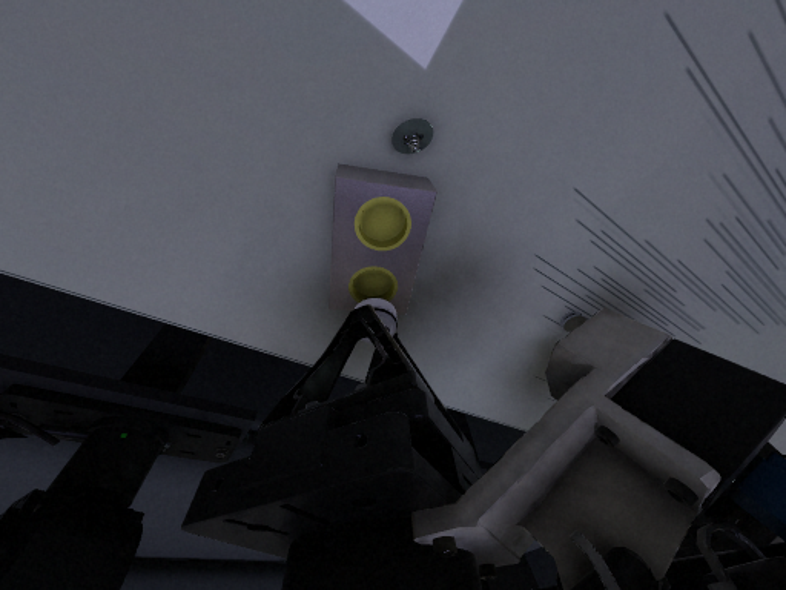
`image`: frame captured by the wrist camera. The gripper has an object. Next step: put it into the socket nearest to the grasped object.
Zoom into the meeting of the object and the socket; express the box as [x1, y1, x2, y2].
[310, 170, 470, 330]
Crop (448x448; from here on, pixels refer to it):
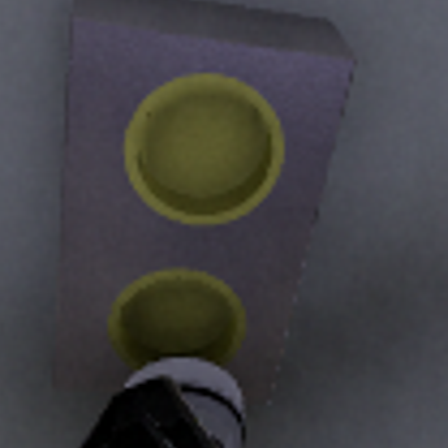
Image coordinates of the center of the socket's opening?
[177, 328]
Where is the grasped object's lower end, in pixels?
[181, 404]
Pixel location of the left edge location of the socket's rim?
[118, 331]
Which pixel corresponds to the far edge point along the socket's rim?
[180, 374]
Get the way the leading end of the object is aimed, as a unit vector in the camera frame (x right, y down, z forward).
[-0.06, -0.61, 0.79]
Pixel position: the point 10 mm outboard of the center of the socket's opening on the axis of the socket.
[179, 353]
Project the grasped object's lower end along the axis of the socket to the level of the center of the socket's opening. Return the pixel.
[178, 349]
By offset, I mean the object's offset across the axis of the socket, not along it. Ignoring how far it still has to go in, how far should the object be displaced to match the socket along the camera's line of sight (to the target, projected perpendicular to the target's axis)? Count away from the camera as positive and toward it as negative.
-6 mm
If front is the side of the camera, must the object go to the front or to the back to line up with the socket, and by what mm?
To the front, 6 mm.
